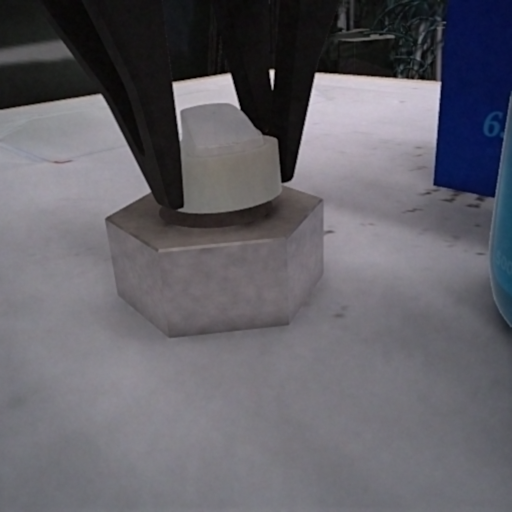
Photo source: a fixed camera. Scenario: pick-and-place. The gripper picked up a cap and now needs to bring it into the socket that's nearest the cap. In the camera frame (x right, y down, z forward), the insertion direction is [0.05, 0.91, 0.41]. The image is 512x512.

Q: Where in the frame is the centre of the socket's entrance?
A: x=215, y=207

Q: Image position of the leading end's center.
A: x=226, y=196

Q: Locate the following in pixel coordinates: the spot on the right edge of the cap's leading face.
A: x=281, y=188

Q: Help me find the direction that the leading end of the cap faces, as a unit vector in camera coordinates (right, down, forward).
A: [0.12, 0.92, 0.36]

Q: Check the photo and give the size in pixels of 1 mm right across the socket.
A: 3.4

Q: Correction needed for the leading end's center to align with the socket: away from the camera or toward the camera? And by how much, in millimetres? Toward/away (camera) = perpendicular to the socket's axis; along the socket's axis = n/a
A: Away, 5.1 mm

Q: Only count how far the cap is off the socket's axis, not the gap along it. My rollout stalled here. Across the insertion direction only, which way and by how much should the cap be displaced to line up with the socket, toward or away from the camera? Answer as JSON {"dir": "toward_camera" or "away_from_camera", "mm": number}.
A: {"dir": "away_from_camera", "mm": 5.1}

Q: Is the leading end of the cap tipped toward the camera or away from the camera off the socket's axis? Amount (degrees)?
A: Toward, 3 degrees

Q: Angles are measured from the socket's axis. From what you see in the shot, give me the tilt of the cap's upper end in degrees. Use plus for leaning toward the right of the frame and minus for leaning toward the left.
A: -4°

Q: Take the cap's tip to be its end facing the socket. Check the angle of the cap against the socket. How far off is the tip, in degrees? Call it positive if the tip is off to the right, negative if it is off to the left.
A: +4°
